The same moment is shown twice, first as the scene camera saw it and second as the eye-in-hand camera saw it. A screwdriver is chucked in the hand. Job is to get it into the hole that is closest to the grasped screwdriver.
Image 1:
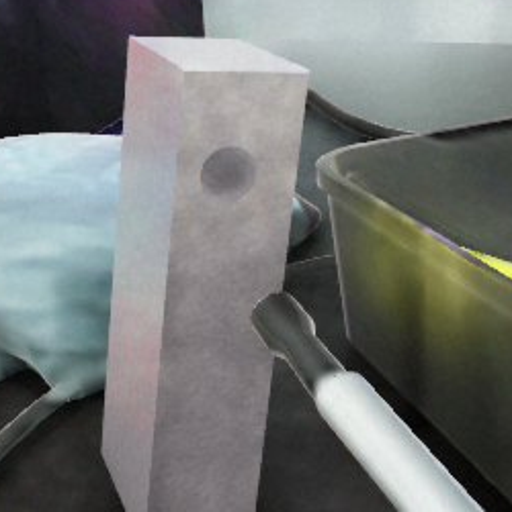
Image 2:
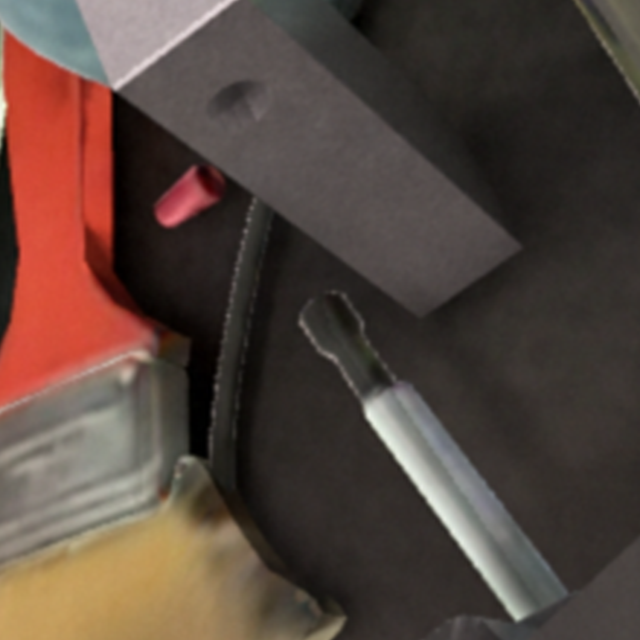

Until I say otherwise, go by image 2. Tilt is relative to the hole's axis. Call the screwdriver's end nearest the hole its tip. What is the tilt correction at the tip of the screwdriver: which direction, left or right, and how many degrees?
Right, 10.8°

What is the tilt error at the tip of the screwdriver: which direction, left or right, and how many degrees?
Left, 10.8°

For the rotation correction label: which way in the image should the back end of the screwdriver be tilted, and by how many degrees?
Left, 10.8°

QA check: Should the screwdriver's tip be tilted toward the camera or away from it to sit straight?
The tip should be tilted 8.6° away from the camera.

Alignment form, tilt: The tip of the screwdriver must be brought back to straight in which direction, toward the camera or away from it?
The tip must be brought back 8.6° away from the camera.

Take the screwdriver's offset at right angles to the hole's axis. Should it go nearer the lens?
Yes
